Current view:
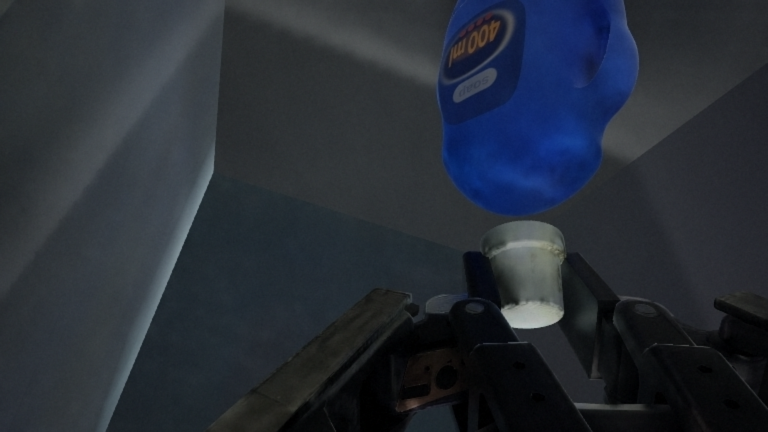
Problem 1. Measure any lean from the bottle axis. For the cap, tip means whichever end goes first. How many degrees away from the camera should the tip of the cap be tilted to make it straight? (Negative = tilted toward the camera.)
-1.7°

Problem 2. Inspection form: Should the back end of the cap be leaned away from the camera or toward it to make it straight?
The back end should be leaned 1.7° away from the camera.

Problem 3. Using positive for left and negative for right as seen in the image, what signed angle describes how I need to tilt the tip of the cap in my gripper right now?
-6.8°

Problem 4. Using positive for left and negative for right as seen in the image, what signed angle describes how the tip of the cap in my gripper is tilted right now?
6.8°
